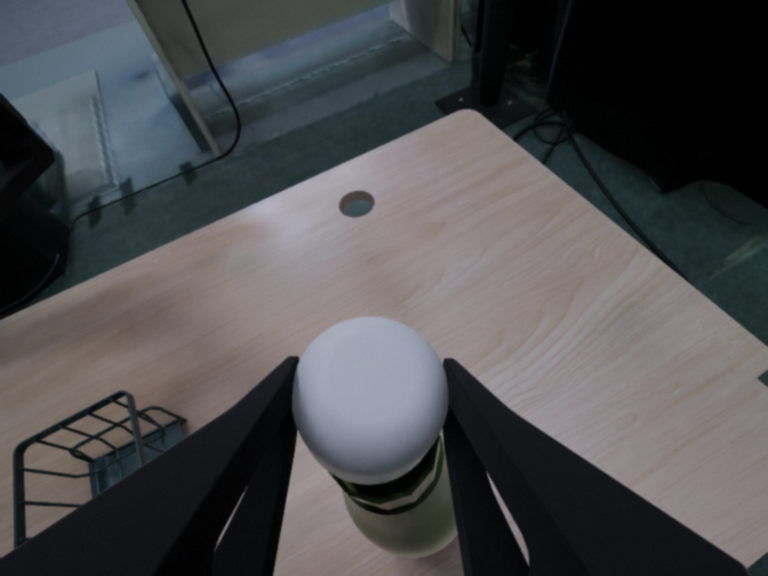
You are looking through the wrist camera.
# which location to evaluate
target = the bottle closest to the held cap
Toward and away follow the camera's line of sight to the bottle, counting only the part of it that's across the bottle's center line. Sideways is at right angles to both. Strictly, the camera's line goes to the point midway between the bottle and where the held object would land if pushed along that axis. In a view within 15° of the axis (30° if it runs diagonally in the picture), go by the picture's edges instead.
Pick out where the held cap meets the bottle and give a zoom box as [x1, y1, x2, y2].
[240, 260, 520, 540]
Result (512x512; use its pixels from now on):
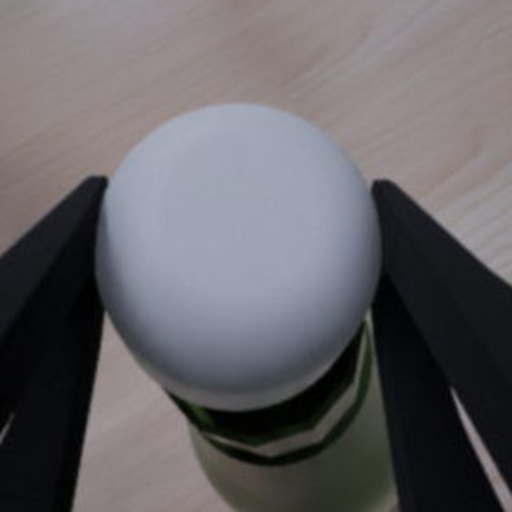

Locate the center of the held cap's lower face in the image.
(236, 272)

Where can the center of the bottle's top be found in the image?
(255, 323)

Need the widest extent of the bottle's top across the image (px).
227 px

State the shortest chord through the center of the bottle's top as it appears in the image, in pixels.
211 px

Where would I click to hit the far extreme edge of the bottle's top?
(206, 232)

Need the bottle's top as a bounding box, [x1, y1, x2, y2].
[148, 218, 362, 445]

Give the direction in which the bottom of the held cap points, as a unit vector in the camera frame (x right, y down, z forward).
[-0.06, 0.52, 0.85]

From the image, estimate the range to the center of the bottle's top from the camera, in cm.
13.6 cm

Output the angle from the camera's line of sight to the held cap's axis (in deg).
15°

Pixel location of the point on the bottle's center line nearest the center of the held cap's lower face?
(251, 316)

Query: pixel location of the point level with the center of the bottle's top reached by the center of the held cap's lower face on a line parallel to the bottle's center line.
(241, 280)

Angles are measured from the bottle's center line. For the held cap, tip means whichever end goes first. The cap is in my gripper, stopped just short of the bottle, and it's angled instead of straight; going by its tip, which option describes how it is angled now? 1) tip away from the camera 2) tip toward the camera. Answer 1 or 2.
1

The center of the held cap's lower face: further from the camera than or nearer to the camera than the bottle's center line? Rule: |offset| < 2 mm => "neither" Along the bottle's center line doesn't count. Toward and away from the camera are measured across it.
Further

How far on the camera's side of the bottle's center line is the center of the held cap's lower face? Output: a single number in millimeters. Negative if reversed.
-8

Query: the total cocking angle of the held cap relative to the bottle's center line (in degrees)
10°

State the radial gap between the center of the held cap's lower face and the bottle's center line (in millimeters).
8 mm
